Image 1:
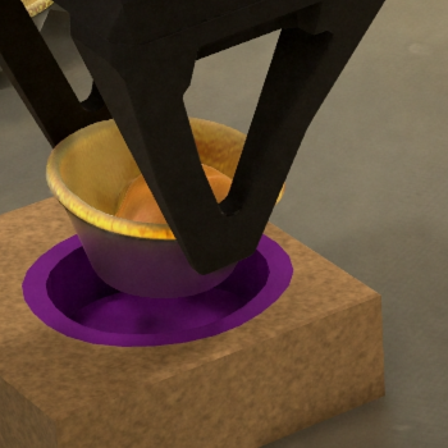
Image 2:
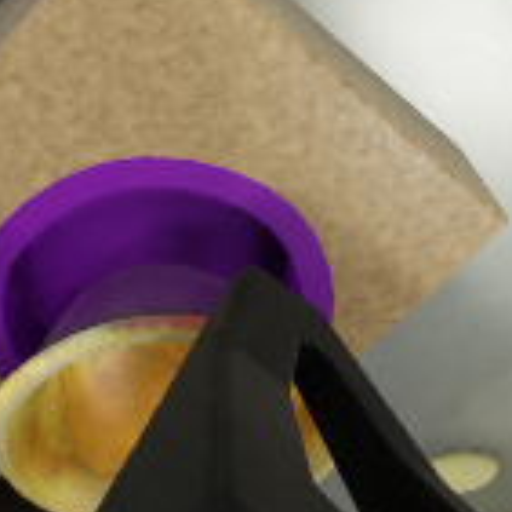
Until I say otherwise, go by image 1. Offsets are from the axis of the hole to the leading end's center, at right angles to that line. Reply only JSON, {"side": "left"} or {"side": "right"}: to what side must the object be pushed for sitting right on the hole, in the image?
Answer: {"side": "left"}

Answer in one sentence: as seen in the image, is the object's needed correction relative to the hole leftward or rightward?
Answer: Its needed correction is leftward.

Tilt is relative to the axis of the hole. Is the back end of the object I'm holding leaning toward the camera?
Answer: Yes.

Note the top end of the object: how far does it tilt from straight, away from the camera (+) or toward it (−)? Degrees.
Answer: -2°

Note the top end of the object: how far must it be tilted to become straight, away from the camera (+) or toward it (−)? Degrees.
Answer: 2°

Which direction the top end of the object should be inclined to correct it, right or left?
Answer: It should be inclined to the left.

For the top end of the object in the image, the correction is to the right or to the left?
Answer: left
